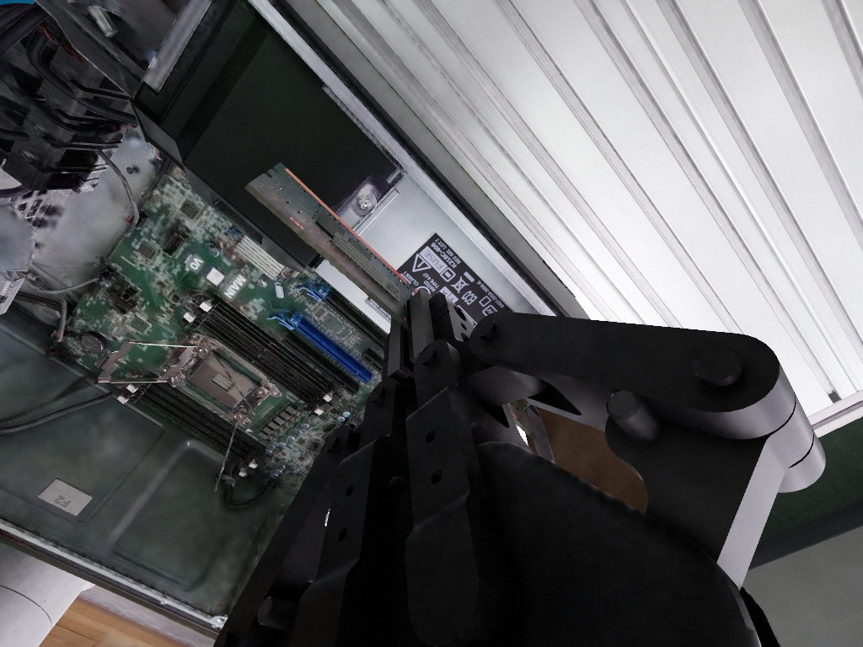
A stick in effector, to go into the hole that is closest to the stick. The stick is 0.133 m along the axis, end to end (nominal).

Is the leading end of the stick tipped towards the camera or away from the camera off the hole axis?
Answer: away

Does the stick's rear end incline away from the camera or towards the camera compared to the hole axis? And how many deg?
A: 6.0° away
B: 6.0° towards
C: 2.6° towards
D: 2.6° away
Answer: B

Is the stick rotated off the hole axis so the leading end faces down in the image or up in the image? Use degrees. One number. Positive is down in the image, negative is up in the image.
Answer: -0.3

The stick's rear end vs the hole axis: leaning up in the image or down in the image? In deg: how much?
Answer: down, 0.3°

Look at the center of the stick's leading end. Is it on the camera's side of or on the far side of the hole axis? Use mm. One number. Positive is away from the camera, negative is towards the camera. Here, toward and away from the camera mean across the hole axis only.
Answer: 10.9

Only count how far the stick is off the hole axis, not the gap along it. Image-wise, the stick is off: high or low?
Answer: High

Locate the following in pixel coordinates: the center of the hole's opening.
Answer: (538, 431)

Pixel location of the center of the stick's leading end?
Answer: (525, 411)

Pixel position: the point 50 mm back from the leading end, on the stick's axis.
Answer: (450, 342)

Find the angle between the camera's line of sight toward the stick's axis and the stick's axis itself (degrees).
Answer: 47.4°

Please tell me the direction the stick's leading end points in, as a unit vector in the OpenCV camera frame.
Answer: [0.67, 0.61, 0.42]

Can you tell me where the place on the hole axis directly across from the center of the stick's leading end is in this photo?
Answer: (533, 427)

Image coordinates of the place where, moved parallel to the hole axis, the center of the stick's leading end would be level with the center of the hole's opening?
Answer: (530, 415)
